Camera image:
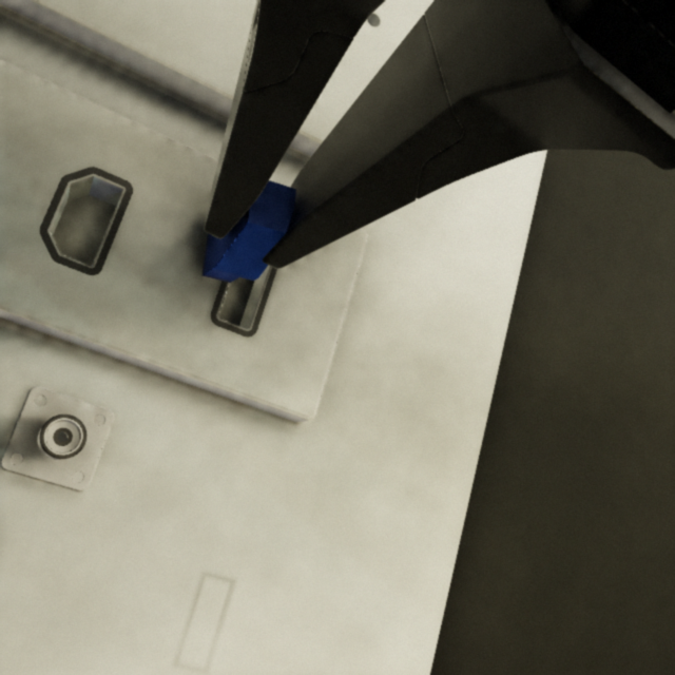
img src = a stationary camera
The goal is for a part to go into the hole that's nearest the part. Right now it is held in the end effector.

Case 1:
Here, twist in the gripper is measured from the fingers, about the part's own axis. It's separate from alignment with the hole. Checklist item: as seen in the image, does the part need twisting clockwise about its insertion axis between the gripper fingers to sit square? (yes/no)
Yes
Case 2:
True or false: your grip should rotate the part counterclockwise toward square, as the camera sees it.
False
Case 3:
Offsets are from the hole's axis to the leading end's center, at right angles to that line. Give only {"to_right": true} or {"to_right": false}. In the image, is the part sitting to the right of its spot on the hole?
{"to_right": false}
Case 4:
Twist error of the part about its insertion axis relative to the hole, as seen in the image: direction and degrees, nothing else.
counterclockwise 11°
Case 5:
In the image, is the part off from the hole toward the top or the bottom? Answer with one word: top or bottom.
top
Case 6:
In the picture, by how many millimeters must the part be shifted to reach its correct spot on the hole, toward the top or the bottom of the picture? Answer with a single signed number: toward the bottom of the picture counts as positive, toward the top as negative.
+8.6 mm
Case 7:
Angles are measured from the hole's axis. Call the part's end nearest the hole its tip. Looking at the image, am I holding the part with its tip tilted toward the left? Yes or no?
Yes
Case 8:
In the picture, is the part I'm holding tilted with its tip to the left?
Yes
